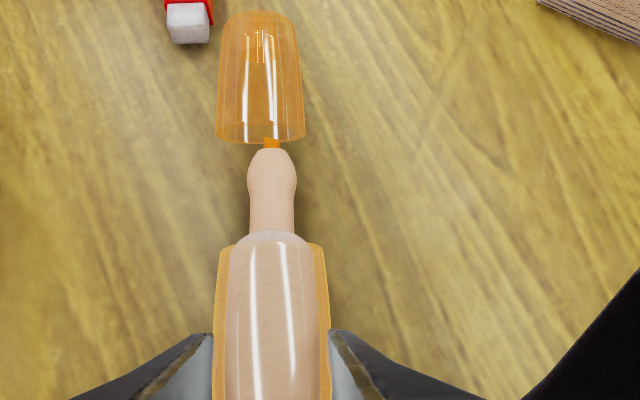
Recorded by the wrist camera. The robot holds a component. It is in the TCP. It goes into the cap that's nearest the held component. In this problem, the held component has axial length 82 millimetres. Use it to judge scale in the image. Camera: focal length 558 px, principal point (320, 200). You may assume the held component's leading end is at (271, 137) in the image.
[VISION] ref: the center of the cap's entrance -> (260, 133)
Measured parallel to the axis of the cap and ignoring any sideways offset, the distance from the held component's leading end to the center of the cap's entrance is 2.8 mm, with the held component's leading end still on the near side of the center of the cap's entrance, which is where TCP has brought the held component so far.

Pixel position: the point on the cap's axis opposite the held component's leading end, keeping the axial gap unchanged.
(260, 143)

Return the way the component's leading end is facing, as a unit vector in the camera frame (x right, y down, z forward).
[-0.04, -0.90, 0.44]

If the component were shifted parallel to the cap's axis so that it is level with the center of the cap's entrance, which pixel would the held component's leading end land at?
(271, 127)

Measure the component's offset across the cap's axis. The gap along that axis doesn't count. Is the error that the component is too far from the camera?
No

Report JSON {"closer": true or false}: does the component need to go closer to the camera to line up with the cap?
{"closer": false}

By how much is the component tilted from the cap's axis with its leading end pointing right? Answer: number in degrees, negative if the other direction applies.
1.0

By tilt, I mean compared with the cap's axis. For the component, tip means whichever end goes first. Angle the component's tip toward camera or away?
toward

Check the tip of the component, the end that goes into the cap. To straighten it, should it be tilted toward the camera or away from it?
Toward the camera
